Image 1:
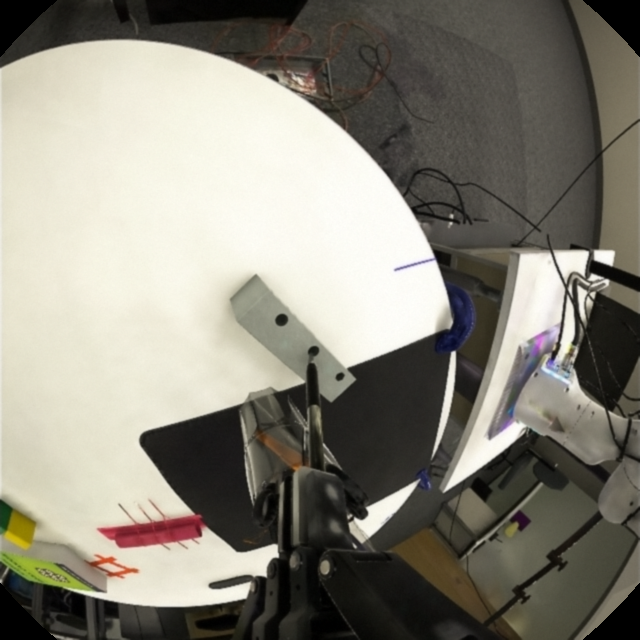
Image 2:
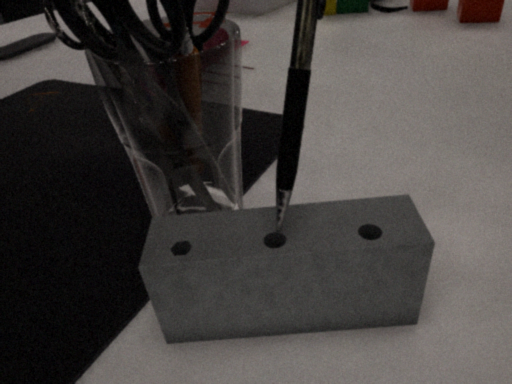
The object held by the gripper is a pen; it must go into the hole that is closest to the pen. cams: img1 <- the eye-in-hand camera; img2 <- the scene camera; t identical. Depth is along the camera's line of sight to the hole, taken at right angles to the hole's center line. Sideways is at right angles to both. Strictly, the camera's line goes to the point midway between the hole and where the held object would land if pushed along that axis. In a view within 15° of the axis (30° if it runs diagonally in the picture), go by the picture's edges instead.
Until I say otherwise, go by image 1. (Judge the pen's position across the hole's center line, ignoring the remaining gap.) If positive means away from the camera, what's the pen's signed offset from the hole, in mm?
-2 mm

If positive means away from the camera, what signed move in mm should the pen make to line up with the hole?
+2 mm

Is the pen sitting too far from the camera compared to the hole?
No

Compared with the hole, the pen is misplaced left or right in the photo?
Left

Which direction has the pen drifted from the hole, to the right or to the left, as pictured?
It has drifted to the left.

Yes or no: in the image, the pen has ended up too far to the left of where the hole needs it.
Yes

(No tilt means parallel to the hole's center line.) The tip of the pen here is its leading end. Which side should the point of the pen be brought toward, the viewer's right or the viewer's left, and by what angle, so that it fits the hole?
The viewer's left, 16.7°

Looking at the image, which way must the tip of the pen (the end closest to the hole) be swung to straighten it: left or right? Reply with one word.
left

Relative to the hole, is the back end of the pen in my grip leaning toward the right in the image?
No
